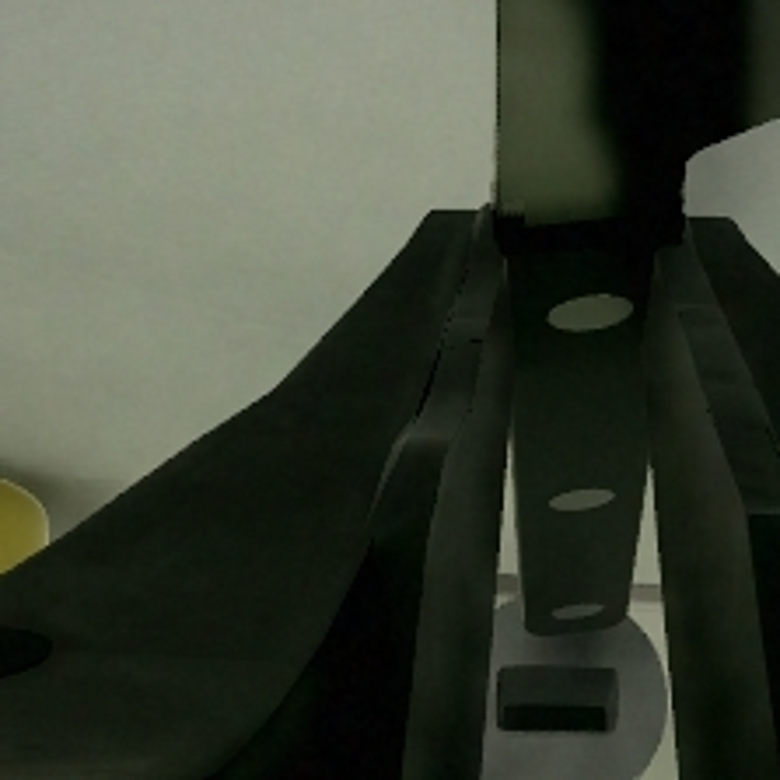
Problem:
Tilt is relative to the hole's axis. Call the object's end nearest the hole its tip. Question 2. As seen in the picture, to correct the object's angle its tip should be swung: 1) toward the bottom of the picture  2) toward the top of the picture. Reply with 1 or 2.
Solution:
2
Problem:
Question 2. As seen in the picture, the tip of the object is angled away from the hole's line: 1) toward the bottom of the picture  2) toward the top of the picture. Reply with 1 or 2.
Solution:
1
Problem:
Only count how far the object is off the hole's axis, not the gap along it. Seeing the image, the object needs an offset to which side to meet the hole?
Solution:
The left
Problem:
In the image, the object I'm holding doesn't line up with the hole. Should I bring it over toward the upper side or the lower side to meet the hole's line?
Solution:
lower
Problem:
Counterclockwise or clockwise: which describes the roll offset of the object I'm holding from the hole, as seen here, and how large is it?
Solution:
Counterclockwise, 9°.
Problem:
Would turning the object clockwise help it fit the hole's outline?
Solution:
Yes.
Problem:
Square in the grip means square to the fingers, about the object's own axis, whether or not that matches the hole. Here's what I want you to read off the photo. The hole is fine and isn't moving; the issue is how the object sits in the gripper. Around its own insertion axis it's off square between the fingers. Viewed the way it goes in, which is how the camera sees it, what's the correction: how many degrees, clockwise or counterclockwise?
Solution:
8 degrees clockwise
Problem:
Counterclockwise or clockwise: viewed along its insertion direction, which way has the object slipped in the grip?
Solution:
It has slipped counterclockwise in the grip.
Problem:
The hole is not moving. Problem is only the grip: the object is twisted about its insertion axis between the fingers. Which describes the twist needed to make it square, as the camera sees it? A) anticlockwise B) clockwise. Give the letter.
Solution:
B
